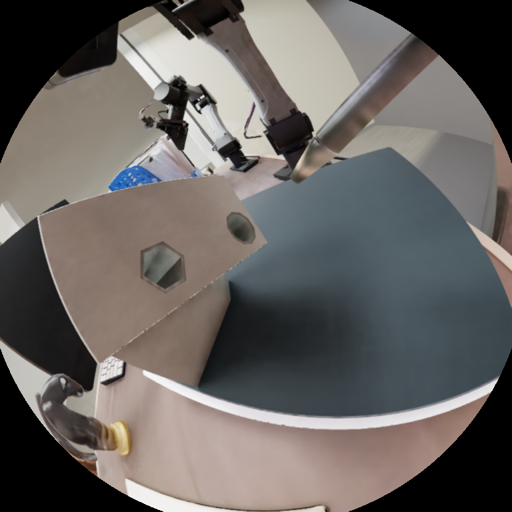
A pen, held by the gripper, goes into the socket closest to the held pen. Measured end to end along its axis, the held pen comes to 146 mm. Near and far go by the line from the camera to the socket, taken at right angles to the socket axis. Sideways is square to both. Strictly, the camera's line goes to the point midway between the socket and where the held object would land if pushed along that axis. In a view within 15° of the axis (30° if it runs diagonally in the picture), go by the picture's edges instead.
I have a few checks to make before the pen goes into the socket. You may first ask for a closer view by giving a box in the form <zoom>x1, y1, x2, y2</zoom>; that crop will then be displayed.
<zoom>180, 60, 410, 290</zoom>
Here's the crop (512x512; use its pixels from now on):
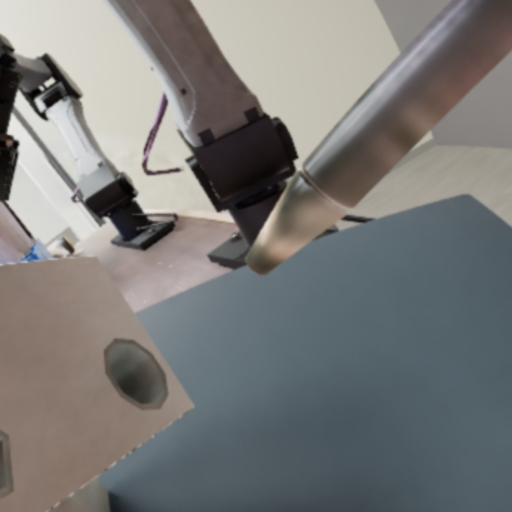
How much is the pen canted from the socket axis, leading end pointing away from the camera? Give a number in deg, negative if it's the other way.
+10.8
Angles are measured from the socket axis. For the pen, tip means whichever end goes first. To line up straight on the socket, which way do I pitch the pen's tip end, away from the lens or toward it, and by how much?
Toward the lens, 10.8°
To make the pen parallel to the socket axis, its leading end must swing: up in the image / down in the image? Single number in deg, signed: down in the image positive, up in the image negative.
-11.2
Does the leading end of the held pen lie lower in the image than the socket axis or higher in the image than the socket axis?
higher
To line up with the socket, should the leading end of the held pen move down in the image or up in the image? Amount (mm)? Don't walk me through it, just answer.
3 mm down
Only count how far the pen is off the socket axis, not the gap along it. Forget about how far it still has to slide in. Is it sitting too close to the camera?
No
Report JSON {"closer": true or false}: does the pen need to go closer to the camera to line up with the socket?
{"closer": true}
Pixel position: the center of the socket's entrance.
(137, 373)
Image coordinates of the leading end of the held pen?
(254, 267)
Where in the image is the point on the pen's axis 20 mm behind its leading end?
(335, 176)
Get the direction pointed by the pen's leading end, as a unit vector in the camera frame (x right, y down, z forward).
[-0.46, 0.44, 0.77]
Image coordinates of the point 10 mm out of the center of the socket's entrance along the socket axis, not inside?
(173, 346)
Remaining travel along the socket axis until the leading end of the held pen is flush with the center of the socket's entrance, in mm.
30 mm
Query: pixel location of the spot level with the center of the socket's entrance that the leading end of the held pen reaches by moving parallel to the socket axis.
(134, 358)
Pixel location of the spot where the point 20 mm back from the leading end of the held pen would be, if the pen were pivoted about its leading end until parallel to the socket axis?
(356, 196)
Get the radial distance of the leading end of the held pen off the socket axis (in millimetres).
3
